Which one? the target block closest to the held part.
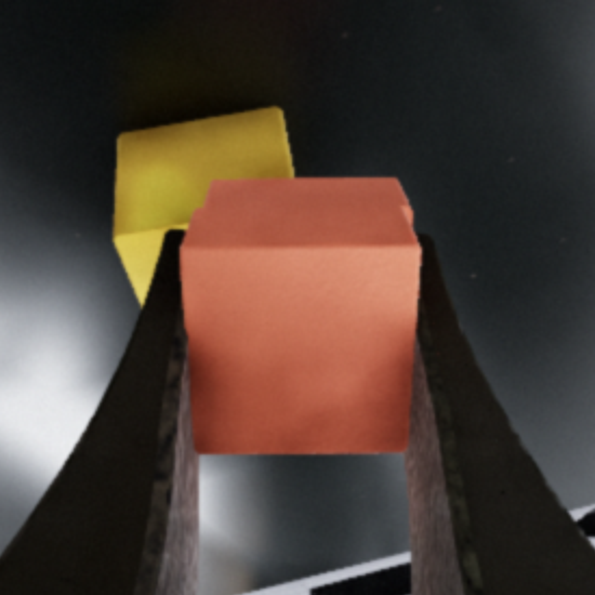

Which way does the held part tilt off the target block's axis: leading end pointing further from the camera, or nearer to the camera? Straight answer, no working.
Further

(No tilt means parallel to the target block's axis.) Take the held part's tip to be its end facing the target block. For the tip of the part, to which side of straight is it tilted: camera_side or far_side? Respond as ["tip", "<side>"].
["tip", "far_side"]
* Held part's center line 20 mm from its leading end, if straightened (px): (320, 356)

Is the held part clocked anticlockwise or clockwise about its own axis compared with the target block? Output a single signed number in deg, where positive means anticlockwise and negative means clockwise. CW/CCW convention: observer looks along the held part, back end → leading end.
-8

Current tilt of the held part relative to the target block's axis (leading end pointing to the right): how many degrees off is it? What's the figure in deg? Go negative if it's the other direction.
+5

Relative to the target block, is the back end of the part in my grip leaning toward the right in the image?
No

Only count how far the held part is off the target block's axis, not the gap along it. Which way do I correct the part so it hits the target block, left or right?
left

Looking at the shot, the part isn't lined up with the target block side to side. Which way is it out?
Right
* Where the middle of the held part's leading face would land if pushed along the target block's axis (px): (298, 234)
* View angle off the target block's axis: 48°
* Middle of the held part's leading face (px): (304, 268)
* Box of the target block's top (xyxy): [109, 202, 318, 345]
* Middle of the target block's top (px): (222, 280)
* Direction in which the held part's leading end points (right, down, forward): [0.00, -0.41, 0.91]
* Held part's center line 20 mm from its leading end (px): (307, 318)
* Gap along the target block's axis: 9.1 mm

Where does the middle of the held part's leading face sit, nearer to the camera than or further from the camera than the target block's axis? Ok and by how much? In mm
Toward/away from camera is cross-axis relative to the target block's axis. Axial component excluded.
10.4 mm nearer

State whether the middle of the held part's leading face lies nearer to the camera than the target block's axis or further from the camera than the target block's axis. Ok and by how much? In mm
10.4 mm nearer
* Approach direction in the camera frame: [-0.12, -0.75, 0.66]
